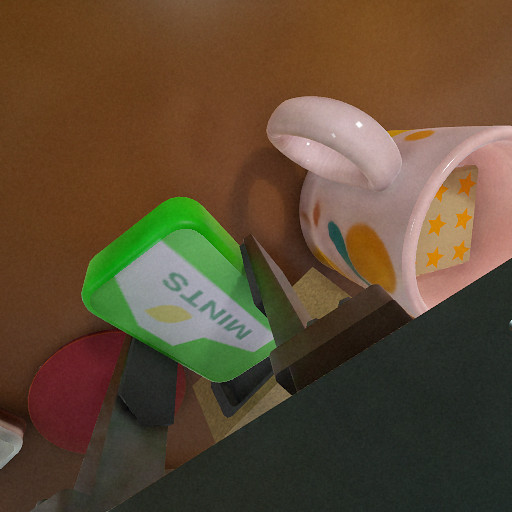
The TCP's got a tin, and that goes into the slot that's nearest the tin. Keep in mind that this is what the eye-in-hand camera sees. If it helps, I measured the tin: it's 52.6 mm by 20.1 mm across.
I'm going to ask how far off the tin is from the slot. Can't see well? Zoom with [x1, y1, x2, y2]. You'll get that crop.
[50, 150, 360, 460]
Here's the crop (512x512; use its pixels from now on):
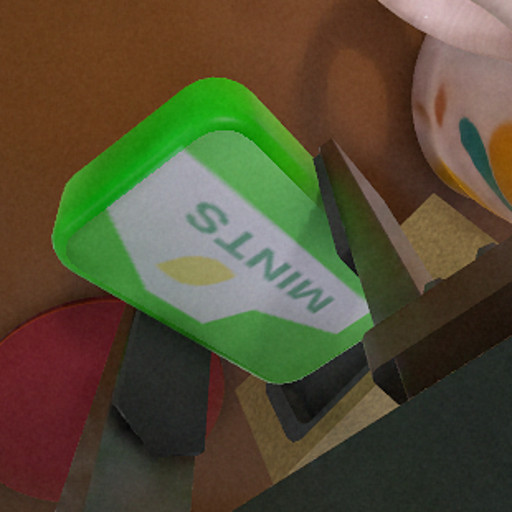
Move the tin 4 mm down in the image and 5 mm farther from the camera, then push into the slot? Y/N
No. Turn the tin 14° counterclockwise, as seen from its tail end. Then make that move, and slide it straight in.
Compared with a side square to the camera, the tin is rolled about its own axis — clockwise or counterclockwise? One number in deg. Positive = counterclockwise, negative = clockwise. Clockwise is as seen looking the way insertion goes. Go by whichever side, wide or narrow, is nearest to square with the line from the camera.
-26
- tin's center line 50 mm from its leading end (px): [237, 237]
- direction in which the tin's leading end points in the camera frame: [0.54, 0.59, 0.60]
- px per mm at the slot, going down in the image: 3.2
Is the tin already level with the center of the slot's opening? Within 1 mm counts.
no
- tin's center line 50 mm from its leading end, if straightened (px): [237, 243]
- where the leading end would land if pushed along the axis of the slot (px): [365, 338]
